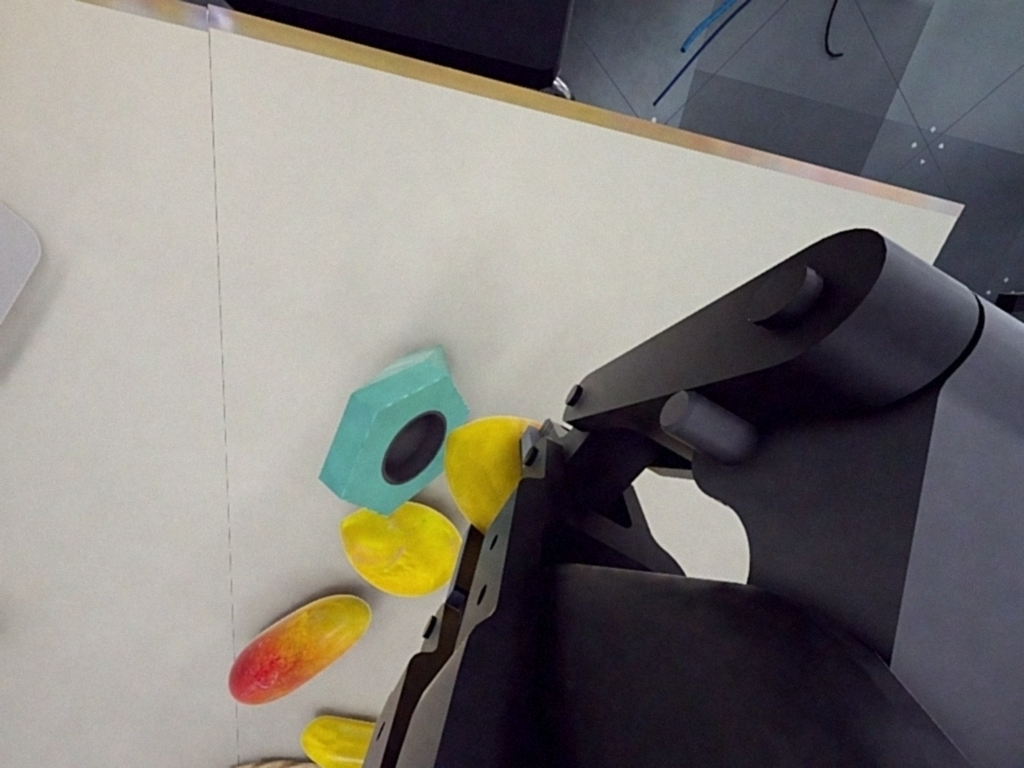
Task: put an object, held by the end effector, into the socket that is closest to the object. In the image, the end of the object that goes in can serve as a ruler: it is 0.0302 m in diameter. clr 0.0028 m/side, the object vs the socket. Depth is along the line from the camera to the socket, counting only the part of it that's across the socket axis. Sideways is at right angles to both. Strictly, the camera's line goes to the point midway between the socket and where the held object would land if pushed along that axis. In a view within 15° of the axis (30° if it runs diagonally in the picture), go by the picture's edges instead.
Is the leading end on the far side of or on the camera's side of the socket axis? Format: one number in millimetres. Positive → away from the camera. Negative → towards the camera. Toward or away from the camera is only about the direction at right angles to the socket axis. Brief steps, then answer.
Leading end at x=449, y=434, socket at x=417, y=447
Gap along the axis ≈ 14.7 mm
Pushed straight in, it lands at x=425, y=419
Its miss has a component of 9.8 px towards the camera
Scale that way ≈ 1.18 px/mm
Offset = 9.8 / 1.18 = 8.3 mm
So: -8.3
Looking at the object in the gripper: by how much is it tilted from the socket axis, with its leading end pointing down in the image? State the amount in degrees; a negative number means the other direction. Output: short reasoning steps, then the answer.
Leading end at x=449, y=434
30 mm back along its center line: x=504, y=472
If it were straight, that would be at x=503, y=470
The difference has a component of 0.5 px down in the image
At about 2.51 px/mm, that's 0.5 / 2.51 = 0.2 mm
Its tail end leans asin(0.2 / 30) = 0° that way
So: 0
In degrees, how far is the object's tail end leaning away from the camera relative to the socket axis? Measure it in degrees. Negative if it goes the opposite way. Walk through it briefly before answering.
If it were straight, the object would be seen about 61° from end-on
It's seen about 66° from end-on
Its tail end leans 66 - 61 = 5° away from the camera, so its leading end points towards the camera
So: 5
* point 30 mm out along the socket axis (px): x=465, y=482
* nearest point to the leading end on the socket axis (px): x=439, y=463
